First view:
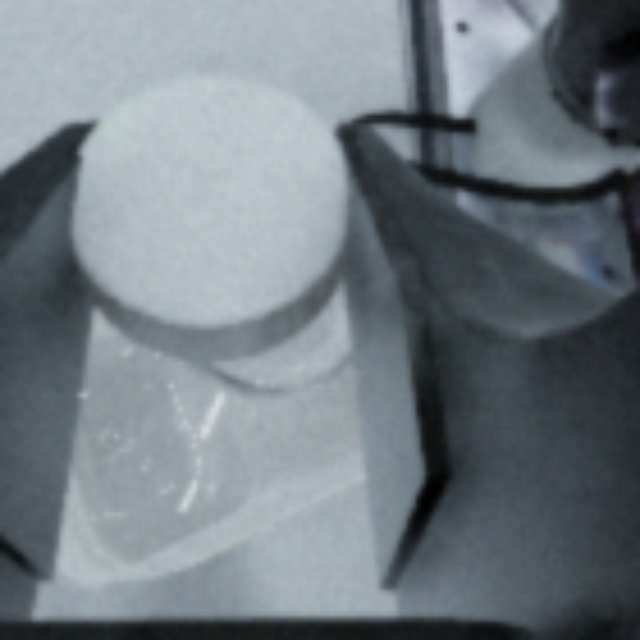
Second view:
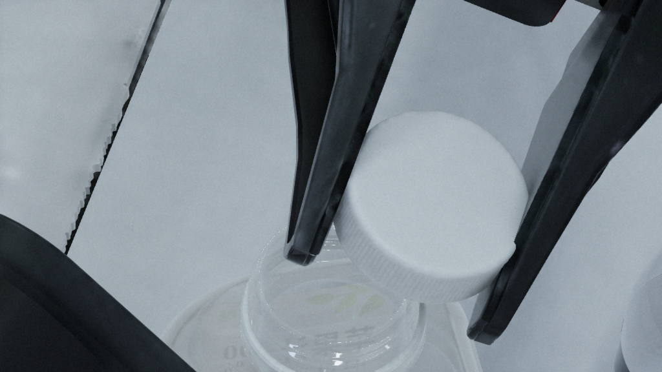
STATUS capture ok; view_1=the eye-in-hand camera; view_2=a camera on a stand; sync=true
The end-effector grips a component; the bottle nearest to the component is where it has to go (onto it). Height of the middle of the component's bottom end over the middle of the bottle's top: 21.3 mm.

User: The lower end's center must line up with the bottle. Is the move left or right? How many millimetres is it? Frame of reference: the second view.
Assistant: Left, 17.9 mm

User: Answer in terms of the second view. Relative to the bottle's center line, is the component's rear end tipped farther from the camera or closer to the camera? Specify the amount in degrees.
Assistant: Closer, 9°

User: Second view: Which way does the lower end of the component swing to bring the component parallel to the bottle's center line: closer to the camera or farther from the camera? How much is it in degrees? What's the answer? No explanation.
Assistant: Closer, 9°
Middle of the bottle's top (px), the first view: (288, 259)
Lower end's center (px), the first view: (213, 230)
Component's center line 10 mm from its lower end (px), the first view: (209, 197)
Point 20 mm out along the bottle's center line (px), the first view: (325, 218)
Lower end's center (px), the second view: (423, 218)
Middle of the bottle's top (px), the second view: (334, 276)
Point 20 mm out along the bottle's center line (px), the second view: (336, 220)
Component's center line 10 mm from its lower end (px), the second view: (437, 196)
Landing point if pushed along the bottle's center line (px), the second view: (417, 278)
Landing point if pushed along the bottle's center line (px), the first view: (185, 275)
